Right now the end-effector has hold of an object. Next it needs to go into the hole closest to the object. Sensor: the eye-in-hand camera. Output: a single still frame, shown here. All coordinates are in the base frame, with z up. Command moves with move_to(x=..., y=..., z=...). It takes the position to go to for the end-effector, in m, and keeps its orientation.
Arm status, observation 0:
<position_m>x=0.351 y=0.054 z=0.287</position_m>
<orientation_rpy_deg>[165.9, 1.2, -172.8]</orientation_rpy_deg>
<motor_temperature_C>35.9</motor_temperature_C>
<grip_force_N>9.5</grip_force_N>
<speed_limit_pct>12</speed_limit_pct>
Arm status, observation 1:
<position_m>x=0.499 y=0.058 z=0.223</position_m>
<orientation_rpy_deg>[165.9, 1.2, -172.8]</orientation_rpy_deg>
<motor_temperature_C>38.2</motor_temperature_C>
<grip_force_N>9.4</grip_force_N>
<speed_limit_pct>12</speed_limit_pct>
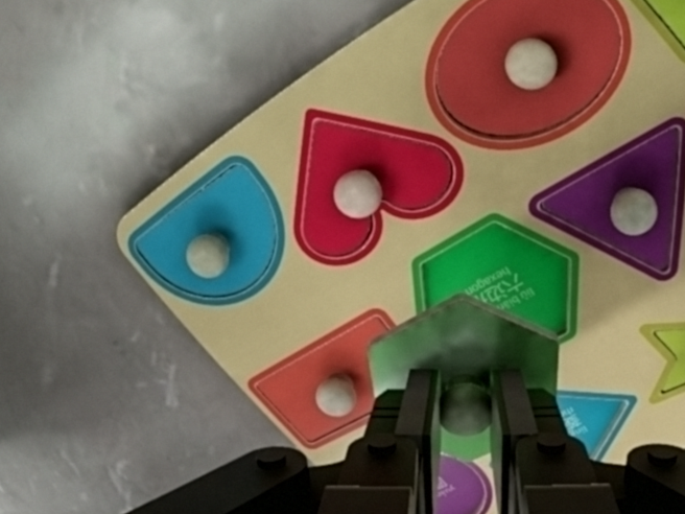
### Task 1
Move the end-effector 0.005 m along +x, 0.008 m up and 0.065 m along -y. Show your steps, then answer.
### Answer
Now at x=0.499 y=0.058 z=0.223
Move by x=0.005 y=-0.065 z=0.008
x: 0.499 + 0.005 = 0.504
y: 0.058 - 0.065 = -0.007
z: 0.223 + 0.008 = 0.231
Final answer: move_to(x=0.504, y=-0.007, z=0.231)

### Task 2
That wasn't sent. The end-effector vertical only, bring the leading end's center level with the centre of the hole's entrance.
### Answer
move_to(x=0.499, y=0.058, z=0.173)

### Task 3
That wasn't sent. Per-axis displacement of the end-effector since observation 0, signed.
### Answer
x=0.148 y=0.004 z=-0.064

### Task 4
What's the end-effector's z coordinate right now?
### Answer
0.223 m
